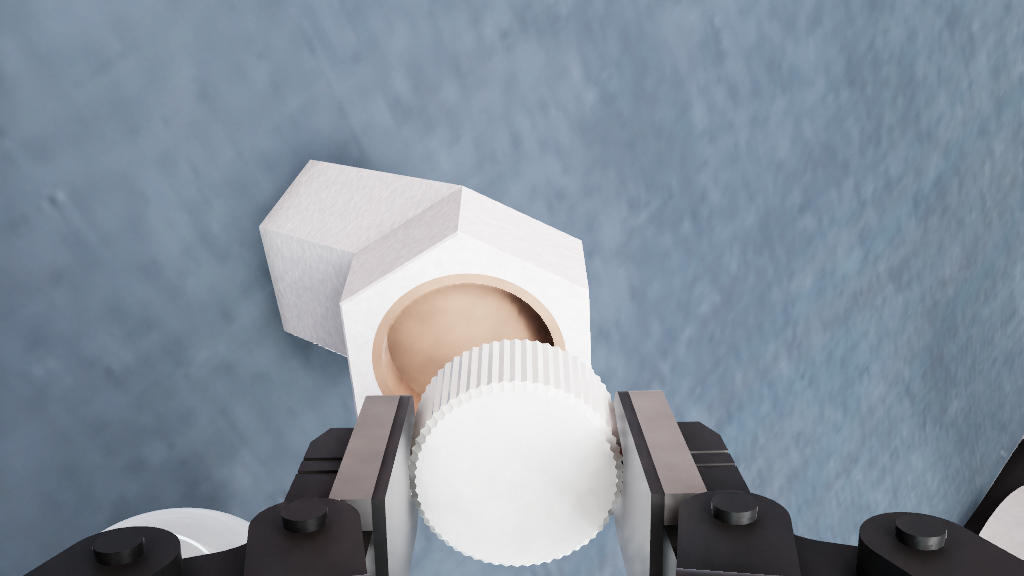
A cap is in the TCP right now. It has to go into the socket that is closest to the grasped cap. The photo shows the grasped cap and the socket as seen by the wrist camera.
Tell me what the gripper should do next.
Tilt the cap's back end 5° away from the camera, pivoting on its leading end. Shift the cap 8.3 mm left and 11.4 mm away from the camera. Then push it straight in.

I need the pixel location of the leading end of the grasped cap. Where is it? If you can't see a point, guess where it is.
(516, 430)

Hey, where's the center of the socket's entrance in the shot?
(469, 360)

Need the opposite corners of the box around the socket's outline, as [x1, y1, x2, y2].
[382, 283, 555, 432]

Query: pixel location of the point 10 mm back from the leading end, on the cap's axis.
(516, 465)

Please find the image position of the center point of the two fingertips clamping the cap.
(515, 471)

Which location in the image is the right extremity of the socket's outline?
(555, 363)

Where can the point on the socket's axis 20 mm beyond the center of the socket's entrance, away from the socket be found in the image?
(465, 419)

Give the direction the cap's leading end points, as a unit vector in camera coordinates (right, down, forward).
[0.00, -0.38, 0.93]

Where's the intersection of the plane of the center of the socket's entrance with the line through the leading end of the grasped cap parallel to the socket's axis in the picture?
(515, 309)

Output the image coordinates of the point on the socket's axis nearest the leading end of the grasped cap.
(460, 489)
